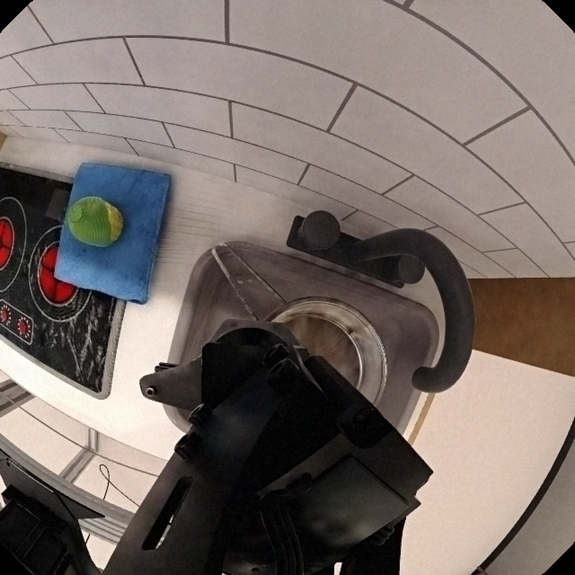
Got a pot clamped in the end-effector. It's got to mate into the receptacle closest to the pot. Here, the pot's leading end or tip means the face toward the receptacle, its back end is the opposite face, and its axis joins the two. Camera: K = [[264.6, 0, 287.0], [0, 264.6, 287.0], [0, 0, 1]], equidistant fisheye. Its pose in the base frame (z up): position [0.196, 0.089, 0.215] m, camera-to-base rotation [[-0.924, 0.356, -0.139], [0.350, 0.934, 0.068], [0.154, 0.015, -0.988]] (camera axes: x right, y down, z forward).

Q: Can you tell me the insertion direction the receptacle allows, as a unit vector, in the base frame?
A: [0.00, 0.00, -1.00]
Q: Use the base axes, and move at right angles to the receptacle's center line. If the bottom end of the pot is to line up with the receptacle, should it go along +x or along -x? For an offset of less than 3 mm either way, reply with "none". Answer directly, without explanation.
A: -x
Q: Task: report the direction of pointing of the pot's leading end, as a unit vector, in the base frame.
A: [0.13, 0.26, -0.96]
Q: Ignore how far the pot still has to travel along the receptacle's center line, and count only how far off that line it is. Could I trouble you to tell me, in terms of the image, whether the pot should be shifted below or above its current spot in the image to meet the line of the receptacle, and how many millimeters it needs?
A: Below, 15 mm
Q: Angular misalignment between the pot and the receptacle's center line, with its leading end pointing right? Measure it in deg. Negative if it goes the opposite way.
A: -1
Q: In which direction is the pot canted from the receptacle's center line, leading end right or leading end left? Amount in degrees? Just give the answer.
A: 1 degree left
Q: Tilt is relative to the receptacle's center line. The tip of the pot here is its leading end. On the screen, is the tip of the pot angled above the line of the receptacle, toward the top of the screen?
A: No
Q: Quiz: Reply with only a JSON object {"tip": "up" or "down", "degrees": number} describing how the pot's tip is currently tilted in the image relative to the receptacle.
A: {"tip": "down", "degrees": 17}
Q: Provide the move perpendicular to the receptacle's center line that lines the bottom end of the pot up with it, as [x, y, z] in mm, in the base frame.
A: [-5.1, 18.4, 0.0]
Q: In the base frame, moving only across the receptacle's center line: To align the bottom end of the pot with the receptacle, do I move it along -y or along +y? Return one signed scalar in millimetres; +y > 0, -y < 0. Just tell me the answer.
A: 18
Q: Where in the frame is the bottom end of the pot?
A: [309, 370]
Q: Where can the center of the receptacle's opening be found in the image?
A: [314, 376]
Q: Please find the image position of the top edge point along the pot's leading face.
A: [306, 313]
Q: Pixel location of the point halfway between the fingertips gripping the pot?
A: [250, 360]
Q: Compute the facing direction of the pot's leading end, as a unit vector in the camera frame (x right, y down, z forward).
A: [-0.17, 0.28, 0.95]
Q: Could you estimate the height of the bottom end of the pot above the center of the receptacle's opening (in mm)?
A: 28
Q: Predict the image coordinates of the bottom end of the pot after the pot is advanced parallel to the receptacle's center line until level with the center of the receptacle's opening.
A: [302, 359]
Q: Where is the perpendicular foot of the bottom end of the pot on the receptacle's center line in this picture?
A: [323, 388]
